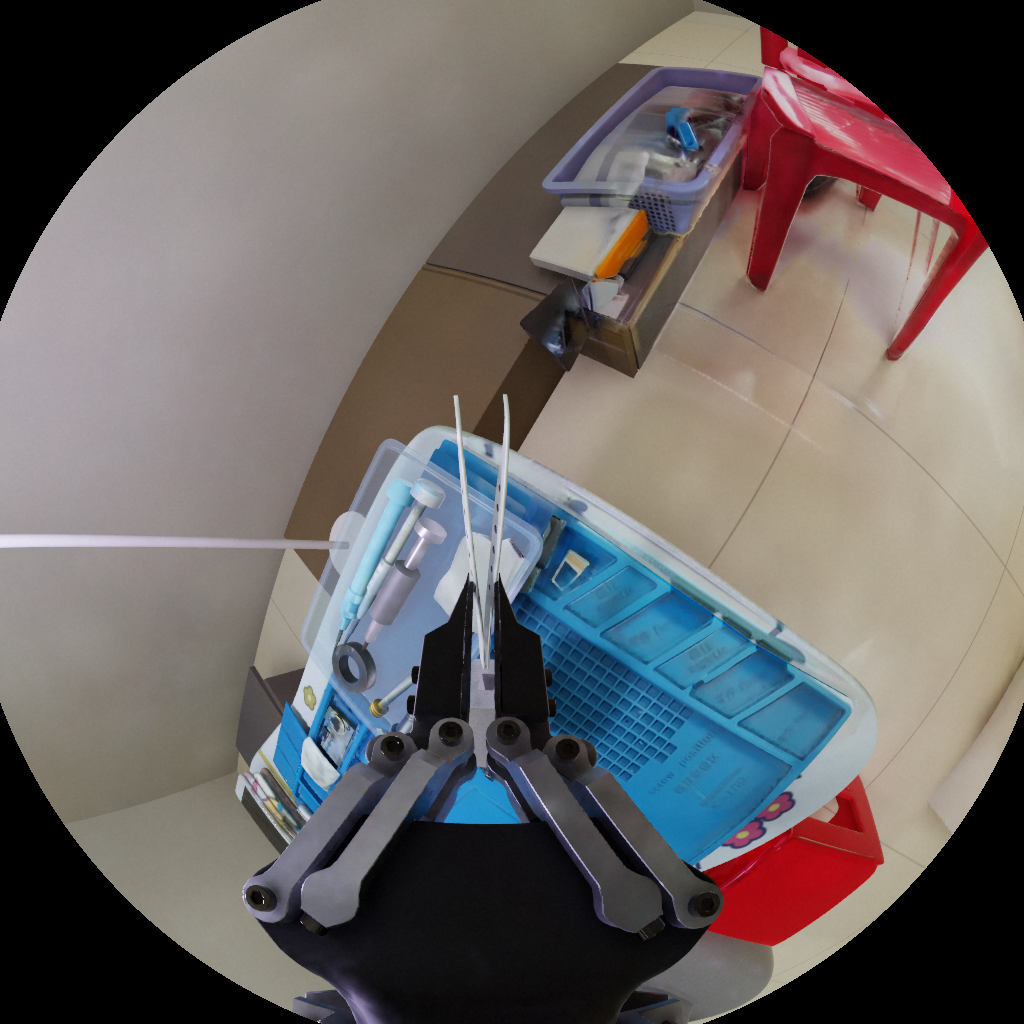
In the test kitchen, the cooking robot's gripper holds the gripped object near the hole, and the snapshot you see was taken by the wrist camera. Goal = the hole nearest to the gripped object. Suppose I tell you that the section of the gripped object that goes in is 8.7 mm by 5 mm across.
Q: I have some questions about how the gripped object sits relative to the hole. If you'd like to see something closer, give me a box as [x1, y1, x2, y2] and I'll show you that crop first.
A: [430, 570, 560, 700]
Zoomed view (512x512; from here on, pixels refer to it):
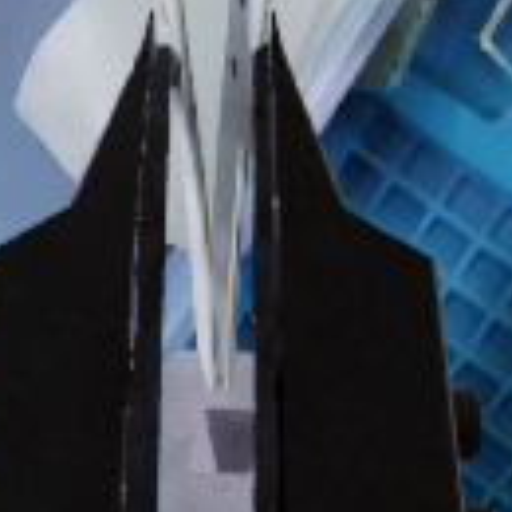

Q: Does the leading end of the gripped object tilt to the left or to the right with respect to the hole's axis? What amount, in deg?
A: 6° left

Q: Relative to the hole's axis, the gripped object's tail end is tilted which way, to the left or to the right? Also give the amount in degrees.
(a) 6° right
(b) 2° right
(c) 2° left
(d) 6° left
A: a

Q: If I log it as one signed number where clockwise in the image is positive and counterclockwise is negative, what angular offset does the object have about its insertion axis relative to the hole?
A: -23°

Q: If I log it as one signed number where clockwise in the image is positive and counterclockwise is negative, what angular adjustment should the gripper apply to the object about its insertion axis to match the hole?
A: 23°

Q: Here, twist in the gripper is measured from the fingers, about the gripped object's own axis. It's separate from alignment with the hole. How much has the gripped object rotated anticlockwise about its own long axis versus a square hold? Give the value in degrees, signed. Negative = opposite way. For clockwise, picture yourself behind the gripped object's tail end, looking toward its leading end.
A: 12

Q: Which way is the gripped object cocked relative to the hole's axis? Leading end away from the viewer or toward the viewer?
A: away

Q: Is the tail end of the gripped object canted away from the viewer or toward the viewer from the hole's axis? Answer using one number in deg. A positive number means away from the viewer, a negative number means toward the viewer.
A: -10
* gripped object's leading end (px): x=215, y=365
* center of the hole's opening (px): x=226, y=440
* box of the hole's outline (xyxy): [184, 407, 267, 475]
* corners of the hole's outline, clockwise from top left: x=205, y=407, x=267, y=410, x=249, y=475, x=184, y=470
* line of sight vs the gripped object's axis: 41°
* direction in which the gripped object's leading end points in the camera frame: [-0.04, 0.90, 0.44]

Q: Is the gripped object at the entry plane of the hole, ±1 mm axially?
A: no
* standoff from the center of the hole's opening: 11.6 mm
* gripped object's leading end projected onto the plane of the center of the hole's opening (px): x=228, y=439
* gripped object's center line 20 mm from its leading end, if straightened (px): x=191, y=219
